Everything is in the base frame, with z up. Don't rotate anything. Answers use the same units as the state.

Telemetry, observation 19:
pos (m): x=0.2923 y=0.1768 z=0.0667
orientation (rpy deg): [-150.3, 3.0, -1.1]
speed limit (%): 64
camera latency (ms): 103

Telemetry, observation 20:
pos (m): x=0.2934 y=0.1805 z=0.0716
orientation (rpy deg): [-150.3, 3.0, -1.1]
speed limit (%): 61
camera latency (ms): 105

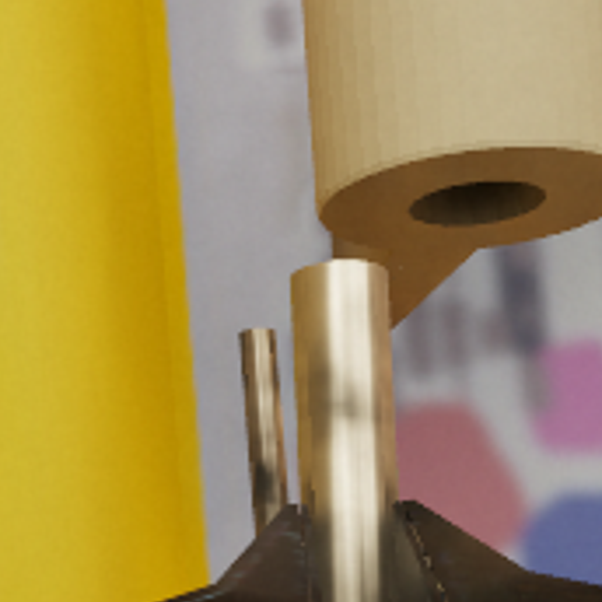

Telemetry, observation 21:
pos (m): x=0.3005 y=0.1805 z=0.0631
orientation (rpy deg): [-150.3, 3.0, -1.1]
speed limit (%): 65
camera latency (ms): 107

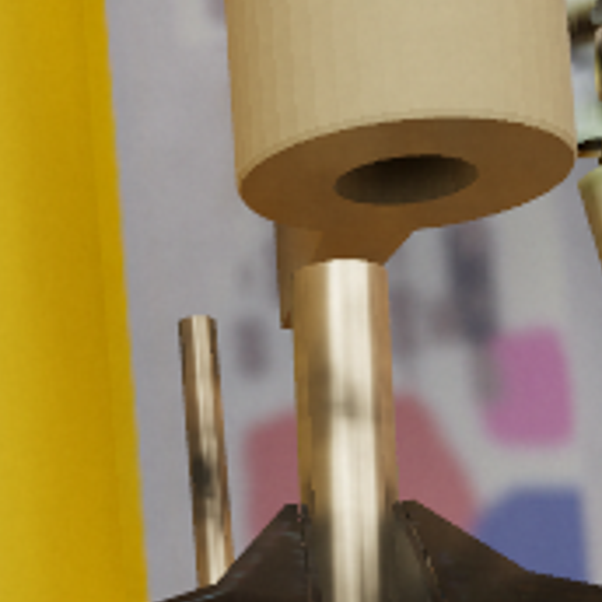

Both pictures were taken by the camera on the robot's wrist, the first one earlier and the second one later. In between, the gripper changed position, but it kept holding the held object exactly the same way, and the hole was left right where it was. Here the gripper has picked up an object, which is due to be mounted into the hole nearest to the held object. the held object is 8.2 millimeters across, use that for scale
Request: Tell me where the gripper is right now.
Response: x=0.3005 y=0.1805 z=0.0631
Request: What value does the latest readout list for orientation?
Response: [-150.3, 3.0, -1.1]
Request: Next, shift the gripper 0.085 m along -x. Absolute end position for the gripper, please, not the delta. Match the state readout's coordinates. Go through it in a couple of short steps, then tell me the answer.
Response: Now at x=0.3005 y=0.1805 z=0.0631
Move by x=-0.0850 y=0.0000 z=0.0000
x: 0.3005 - 0.0850 = 0.2155
y: 0.1805 + 0.0000 = 0.1805
z: 0.0631 + 0.0000 = 0.0631
=> x=0.2155 y=0.1805 z=0.0631
